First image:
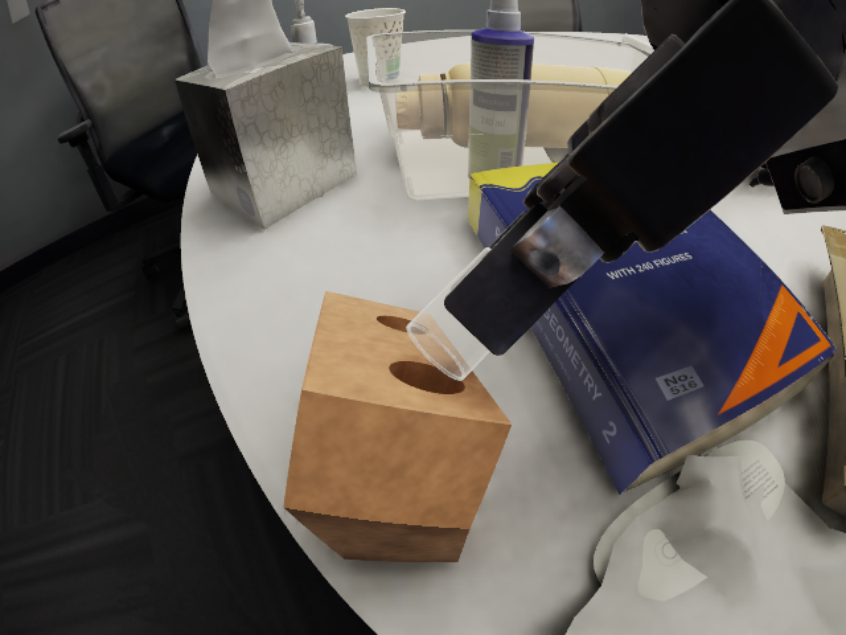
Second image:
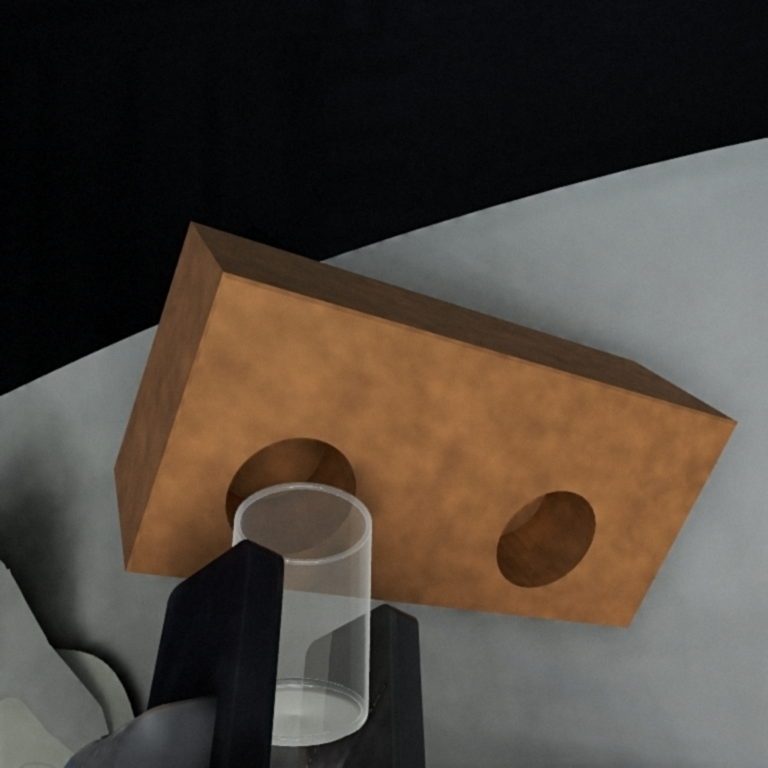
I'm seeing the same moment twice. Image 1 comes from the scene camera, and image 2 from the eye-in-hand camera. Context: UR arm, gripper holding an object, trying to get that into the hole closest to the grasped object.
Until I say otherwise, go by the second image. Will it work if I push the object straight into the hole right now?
Not yet. Swing the object's back end 23.2 deg to the right and 15.6 deg nearer to the camera, pivoting on its leading end. Then push it straight in.
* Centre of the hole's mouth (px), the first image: [427, 376]
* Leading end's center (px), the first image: [435, 352]
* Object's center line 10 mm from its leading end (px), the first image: [457, 329]
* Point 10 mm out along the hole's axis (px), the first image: [435, 347]
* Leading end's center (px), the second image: [303, 523]
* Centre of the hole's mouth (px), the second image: [292, 497]
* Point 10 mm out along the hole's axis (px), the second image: [306, 526]
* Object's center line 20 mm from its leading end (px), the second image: [298, 629]
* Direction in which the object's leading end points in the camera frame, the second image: [-0.03, -0.71, 0.70]
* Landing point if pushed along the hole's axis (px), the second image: [291, 499]
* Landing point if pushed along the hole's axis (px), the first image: [428, 376]
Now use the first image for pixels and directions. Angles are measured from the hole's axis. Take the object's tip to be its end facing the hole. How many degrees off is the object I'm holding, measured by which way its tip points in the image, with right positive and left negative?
-27.7°
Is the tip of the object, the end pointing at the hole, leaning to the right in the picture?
No
